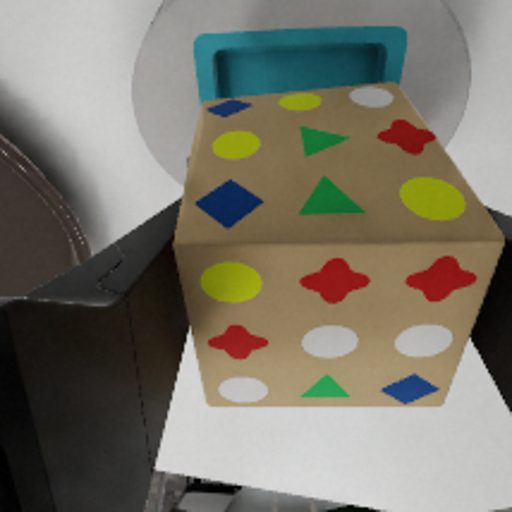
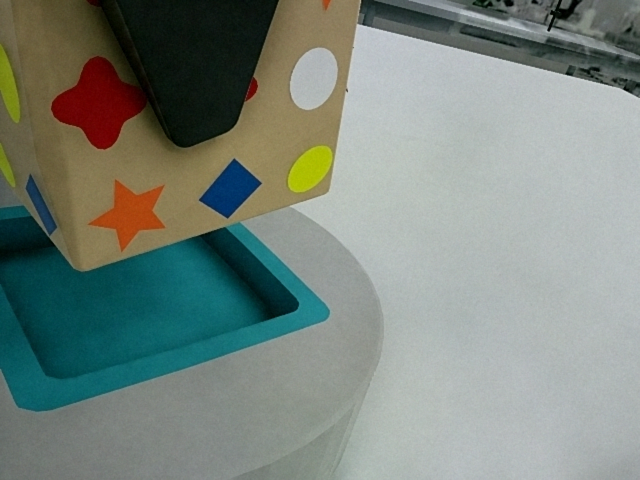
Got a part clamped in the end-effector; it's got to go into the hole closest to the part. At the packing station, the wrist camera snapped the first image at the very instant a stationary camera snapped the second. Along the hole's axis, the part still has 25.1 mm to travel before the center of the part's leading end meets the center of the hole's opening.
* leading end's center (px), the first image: (302, 166)
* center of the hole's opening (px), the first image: (297, 116)
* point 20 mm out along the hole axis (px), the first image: (301, 153)
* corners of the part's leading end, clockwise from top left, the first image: (201, 98), (396, 79), (386, 223), (228, 234)
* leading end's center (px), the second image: (154, 171)
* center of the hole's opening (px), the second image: (141, 265)
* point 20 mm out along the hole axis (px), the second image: (148, 191)
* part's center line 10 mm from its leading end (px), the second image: (152, 128)
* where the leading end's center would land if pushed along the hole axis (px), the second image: (145, 265)
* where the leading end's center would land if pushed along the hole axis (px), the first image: (296, 118)

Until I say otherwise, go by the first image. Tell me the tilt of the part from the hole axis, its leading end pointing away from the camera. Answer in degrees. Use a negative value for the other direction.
7

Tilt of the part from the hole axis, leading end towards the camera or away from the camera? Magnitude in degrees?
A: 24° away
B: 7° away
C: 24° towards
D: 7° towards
B

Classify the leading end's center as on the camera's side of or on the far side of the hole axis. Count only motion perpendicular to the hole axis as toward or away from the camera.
far side

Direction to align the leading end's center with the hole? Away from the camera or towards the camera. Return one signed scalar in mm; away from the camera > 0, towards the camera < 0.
-0.8

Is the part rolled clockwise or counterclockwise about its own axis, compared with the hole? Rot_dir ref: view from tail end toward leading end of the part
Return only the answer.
counterclockwise

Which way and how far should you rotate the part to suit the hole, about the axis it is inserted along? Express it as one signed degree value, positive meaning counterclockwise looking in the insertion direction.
-3°

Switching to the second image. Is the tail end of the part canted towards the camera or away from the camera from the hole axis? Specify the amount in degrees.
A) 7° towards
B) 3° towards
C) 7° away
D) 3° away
B

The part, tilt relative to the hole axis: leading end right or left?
right

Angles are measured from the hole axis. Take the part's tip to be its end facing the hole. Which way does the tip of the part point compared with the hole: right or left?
Right
